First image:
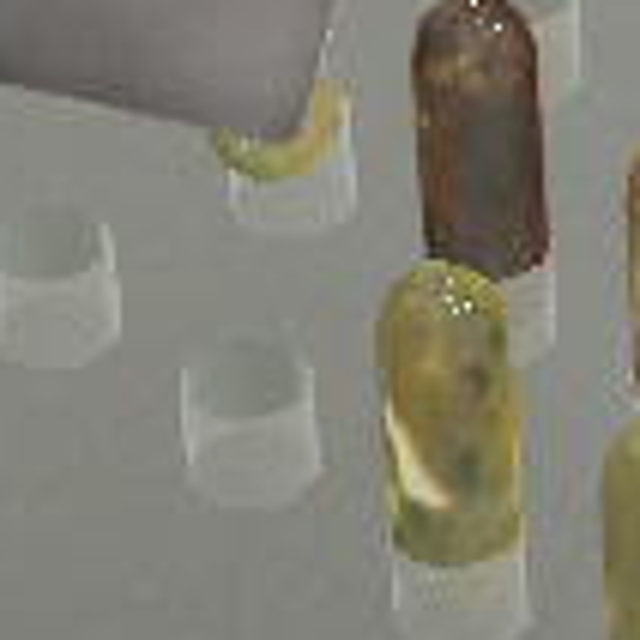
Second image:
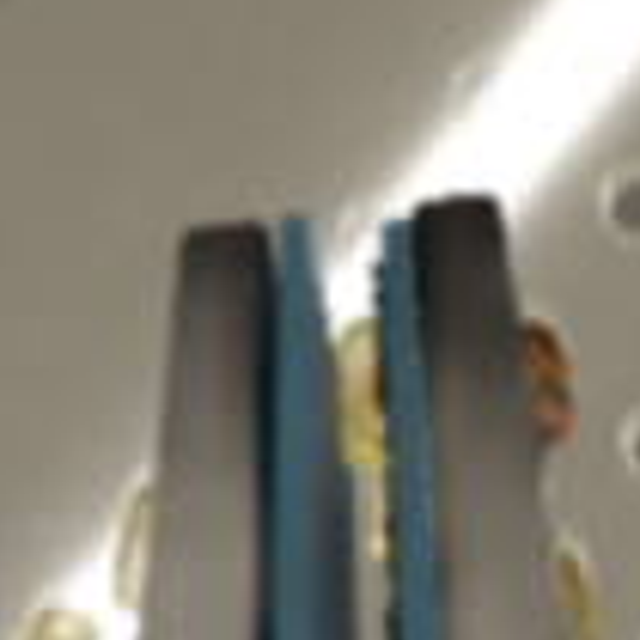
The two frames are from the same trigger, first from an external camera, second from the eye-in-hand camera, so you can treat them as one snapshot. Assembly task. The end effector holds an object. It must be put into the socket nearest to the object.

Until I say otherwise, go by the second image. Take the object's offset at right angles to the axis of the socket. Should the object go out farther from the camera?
No

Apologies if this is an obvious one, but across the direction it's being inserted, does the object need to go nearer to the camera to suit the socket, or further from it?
nearer

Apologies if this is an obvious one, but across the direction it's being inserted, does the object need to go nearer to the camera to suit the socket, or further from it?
nearer

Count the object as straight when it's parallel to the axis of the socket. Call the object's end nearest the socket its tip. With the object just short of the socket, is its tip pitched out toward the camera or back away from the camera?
Back away from the camera

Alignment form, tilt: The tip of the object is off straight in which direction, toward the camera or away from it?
The tip is off straight by 1.6° away from the camera.

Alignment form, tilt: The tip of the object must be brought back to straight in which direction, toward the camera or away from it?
The tip must be brought back 1.6° toward the camera.
